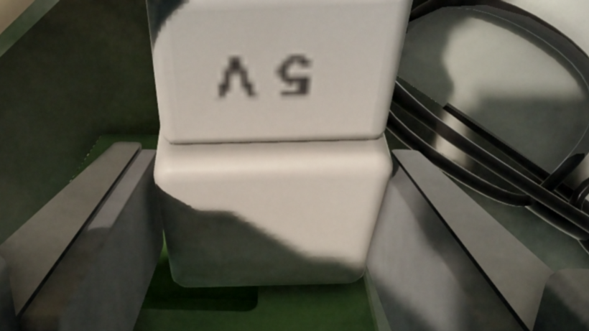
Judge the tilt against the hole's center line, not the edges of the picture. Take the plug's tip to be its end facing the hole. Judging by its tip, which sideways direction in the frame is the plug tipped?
Right
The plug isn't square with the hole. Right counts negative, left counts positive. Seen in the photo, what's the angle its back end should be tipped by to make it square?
-2°
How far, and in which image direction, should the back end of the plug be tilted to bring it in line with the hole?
2° to the right
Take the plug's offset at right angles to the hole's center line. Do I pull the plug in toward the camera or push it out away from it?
Pull it in toward the camera, 0.6 mm.
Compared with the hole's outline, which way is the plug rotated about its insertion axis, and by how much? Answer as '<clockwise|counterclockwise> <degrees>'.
counterclockwise 3
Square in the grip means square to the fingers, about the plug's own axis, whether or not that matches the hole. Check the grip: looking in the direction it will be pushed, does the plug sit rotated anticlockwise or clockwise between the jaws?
It sits rotated anticlockwise between the jaws.
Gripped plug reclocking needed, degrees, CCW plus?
-3°
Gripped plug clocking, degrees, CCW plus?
+3°
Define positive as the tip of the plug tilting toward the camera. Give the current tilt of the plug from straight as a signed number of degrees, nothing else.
-16
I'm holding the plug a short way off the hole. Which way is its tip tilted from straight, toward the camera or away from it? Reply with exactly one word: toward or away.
away
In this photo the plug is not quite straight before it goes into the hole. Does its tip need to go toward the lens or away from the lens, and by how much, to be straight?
Toward the lens, 16°
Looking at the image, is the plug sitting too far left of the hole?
No
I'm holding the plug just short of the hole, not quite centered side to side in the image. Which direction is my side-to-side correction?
Leftward.
